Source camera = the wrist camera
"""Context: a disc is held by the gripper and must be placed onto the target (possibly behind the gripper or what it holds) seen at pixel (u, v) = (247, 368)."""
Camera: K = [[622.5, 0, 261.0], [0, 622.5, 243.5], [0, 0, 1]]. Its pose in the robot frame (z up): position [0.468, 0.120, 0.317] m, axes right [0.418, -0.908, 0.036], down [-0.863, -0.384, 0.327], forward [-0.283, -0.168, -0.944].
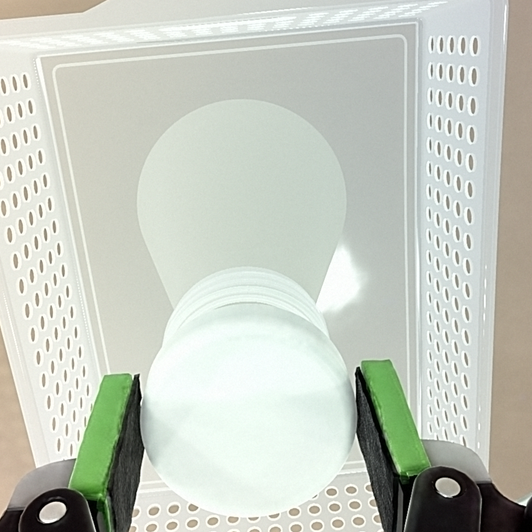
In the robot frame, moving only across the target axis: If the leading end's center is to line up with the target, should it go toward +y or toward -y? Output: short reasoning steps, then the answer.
Move to the right ≈ -0.1 mm, along [0.44, -0.90, 0.00]
Move away from the viewer ≈ -6.7 mm, along [-0.90, -0.44, 0.00]
y: -0.1 × -0.9 + -6.7 × -0.44 = 3.0 mm
So: +y
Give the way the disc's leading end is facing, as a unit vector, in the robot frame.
[-0.06, -0.03, -1.00]
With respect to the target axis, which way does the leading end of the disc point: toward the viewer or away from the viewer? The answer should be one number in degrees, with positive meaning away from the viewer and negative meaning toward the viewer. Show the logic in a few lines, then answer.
Leading end at x=248, y=398
10 mm back along its center line: x=249, y=418
If it were straight, that would be at x=249, y=421
The difference has a component of 2.4 px toward the viewer
At about 3.49 px/mm, that's 2.4 / 3.49 = 0.7 mm
Its back end leans asin(0.7 / 10) = 4° that way, so its leading end points away from the viewer
So: 4
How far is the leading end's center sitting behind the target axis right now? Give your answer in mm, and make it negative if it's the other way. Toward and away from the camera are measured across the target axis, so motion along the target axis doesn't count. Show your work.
Leading end at x=248, y=398, target at x=247, y=368
Gap along the axis ≈ 3.7 mm
Pushed straight on, it lands at x=248, y=390
Its miss has a component of 22.3 px away from the viewer
Scale that way ≈ 3.32 px/mm
Offset = 22.3 / 3.32 = 6.7 mm
So: 6.7
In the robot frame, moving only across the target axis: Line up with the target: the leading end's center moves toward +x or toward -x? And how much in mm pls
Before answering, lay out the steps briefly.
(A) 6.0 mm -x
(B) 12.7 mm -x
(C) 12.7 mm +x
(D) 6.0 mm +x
Move to the right ≈ -0.1 mm, along [0.44, -0.90, 0.00]
Move away from the viewer ≈ -6.7 mm, along [-0.90, -0.44, 0.00]
x: -0.1 × 0.44 + -6.7 × -0.9 = 6.0 mm
So: D
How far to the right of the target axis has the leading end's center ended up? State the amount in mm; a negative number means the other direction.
0.1
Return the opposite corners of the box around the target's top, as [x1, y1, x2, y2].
[160, 288, 333, 441]
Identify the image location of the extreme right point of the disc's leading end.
x=350, y=394
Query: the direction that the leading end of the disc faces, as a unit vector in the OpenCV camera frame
[-0.04, -0.26, 0.96]
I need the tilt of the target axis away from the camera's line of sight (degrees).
30°
